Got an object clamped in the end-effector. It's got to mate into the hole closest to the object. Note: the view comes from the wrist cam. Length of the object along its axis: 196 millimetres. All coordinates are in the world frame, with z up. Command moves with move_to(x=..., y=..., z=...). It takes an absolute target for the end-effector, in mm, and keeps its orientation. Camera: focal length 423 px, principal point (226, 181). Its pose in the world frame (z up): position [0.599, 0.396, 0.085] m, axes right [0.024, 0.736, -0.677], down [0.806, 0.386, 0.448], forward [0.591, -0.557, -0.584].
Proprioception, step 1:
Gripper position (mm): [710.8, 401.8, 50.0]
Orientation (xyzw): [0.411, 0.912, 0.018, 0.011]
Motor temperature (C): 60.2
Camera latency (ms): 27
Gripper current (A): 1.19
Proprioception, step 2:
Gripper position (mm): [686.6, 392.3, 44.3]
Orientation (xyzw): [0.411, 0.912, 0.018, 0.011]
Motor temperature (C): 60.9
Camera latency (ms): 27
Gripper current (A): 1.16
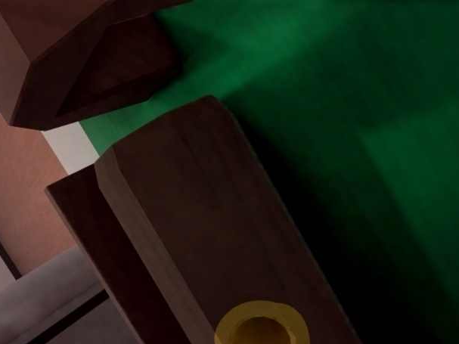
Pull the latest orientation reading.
[0.411, 0.912, 0.018, 0.011]

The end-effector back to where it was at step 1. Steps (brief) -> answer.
Now at [686.6, 392.3, 44.3]
Move by [24.2, 9.5, 5.7]
x: 686.6 + 24.2 = 710.8
y: 392.3 + 9.5 = 401.8
z: 44.3 + 5.7 = 50.0
So: move_to(x=710.8, y=401.8, z=50.0)
